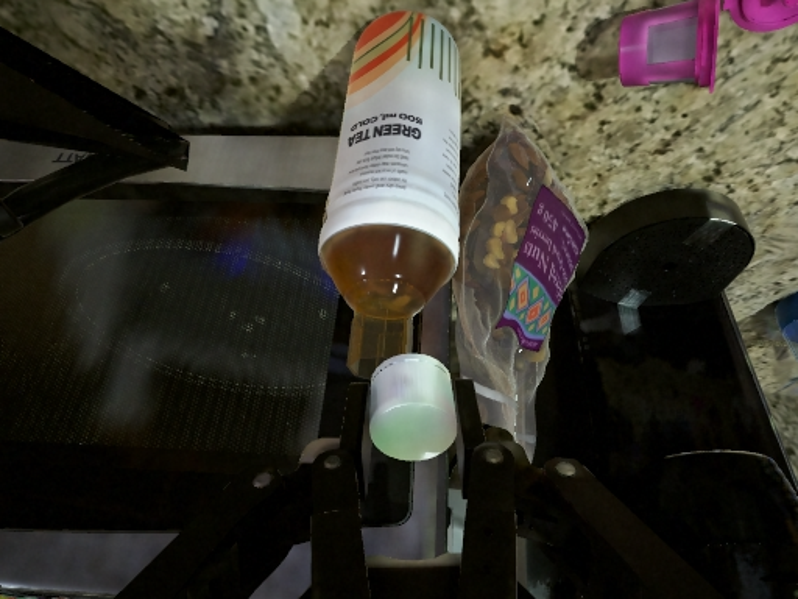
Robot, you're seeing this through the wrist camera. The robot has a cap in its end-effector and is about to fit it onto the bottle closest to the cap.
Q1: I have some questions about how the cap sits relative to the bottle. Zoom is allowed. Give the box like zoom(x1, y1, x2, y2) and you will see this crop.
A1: zoom(320, 290, 530, 500)
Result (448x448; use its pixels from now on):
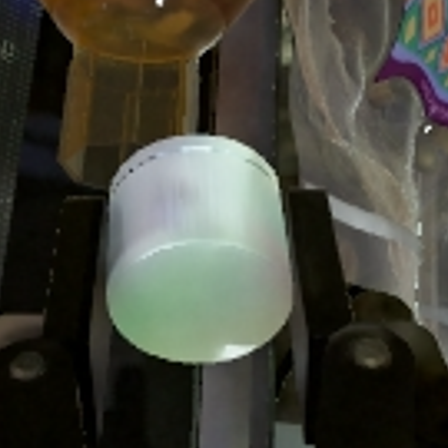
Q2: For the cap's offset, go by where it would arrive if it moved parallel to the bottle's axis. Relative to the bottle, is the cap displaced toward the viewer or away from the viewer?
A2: Toward the viewer
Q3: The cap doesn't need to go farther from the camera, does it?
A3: Yes, it does.
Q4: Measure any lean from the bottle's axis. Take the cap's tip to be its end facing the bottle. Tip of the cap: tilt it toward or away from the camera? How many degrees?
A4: Toward, 22°
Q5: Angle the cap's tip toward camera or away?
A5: toward
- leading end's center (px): (194, 198)
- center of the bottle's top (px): (126, 168)
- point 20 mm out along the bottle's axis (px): (117, 271)
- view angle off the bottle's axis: 66°
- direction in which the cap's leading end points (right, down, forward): [0.01, -0.60, 0.80]
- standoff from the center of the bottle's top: 9.0 mm
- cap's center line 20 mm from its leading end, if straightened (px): (188, 309)
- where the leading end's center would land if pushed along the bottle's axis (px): (196, 151)
